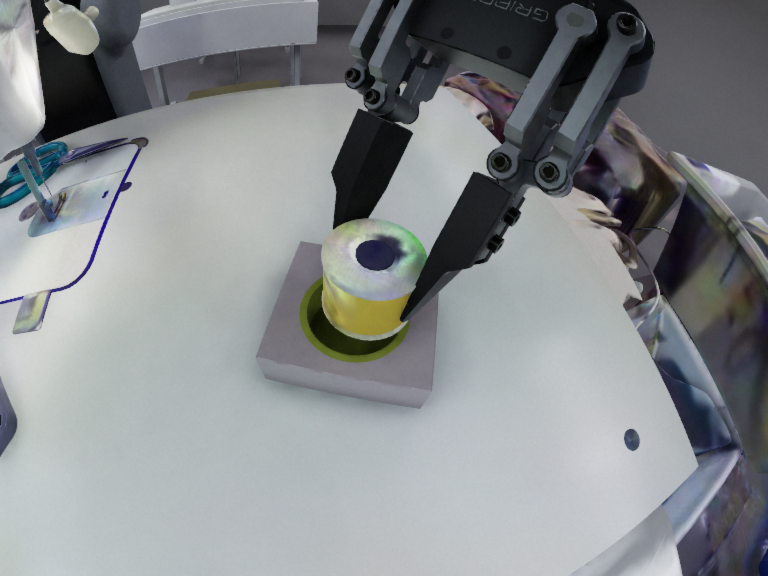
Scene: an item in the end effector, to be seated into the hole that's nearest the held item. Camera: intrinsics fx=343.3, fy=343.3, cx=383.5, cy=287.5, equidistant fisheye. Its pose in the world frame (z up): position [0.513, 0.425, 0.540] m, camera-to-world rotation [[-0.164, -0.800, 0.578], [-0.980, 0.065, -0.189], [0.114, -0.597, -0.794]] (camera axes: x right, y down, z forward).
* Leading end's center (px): [367, 300]
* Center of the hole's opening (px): [355, 311]
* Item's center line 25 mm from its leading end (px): [374, 260]
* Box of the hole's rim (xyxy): [306, 274, 403, 355]
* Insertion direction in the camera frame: [-0.11, 0.60, 0.79]
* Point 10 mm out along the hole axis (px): [356, 298]
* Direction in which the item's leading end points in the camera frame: [-0.14, 0.60, 0.79]
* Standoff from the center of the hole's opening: 8.5 mm
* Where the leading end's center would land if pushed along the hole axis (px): [365, 311]
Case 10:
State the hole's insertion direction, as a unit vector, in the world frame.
[0.00, 0.00, -1.00]
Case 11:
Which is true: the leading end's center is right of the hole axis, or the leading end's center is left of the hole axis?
Right
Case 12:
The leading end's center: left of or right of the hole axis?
Right
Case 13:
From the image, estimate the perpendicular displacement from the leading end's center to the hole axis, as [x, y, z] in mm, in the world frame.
[0.5, 4.6, 0.0]
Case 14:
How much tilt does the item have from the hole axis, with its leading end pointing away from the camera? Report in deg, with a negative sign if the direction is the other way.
-1
